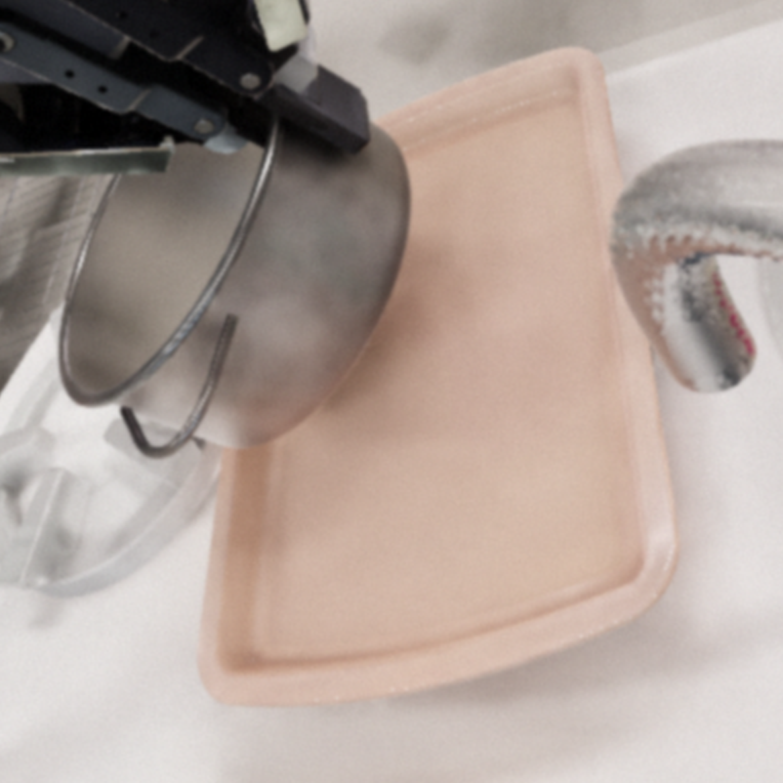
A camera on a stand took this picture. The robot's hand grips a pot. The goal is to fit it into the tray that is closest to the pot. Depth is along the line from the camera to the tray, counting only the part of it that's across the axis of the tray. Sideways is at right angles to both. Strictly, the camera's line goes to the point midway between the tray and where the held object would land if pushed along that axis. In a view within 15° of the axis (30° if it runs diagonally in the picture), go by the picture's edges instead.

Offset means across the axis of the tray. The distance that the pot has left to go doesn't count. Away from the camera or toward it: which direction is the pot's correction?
Toward the camera.

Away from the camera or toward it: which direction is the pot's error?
Away from the camera.

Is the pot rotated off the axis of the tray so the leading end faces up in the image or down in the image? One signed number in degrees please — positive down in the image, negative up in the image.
-14

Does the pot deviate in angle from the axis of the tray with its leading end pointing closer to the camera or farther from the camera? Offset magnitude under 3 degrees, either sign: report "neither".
closer

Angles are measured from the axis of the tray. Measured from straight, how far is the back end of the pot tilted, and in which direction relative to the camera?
9°, away from the camera
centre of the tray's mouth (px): [412, 336]
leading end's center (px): [304, 285]
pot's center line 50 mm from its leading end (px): [174, 219]
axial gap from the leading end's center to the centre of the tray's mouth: 25 mm
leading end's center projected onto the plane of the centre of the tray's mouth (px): [347, 325]
